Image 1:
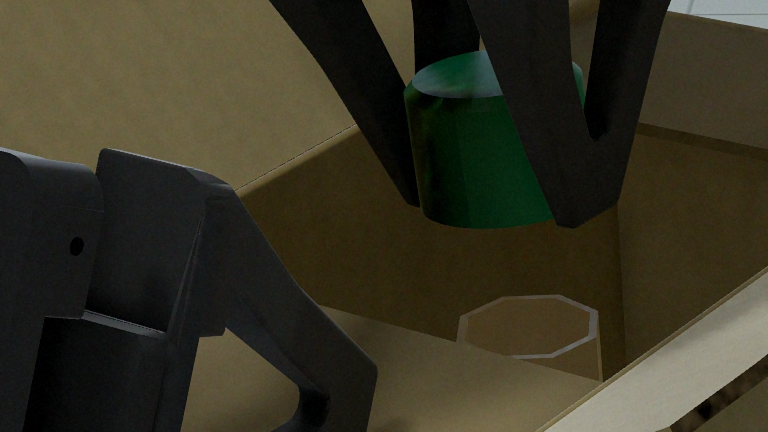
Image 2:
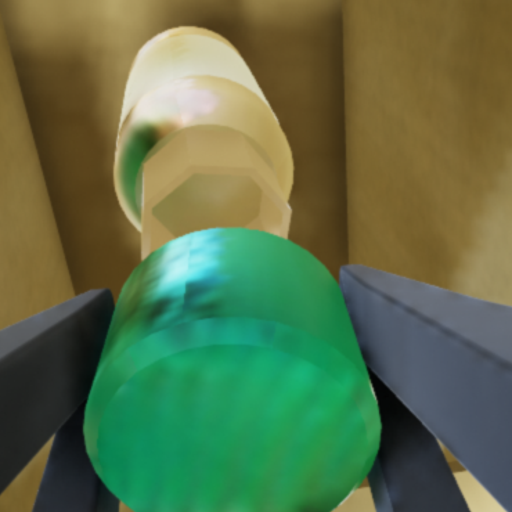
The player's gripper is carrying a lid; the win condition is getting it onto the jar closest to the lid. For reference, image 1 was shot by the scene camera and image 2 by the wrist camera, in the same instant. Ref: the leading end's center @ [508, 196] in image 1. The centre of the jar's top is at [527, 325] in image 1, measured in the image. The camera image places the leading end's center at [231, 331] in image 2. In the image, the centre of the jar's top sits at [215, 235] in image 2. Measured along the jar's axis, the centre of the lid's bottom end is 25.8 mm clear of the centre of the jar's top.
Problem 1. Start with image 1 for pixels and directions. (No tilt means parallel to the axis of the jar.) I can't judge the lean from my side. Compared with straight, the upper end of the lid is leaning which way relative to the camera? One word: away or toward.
away
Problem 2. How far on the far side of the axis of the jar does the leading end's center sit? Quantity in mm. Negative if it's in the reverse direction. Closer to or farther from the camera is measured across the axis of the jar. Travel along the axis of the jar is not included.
-1.0
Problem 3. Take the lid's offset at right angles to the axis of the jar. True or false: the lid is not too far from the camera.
True
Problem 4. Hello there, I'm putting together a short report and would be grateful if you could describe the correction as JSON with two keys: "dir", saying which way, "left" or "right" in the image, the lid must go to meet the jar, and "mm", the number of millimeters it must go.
{"dir": "right", "mm": 1.6}
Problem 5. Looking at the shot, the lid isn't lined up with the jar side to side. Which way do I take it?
Right
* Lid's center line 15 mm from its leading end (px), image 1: [498, 115]
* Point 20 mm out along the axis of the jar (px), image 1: [520, 224]
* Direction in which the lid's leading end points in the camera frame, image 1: [0.13, 0.94, 0.33]
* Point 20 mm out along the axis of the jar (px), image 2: [229, 297]
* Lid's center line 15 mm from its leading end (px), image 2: [234, 403]
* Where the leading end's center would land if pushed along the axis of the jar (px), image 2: [213, 245]
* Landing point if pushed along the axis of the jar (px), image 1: [518, 328]
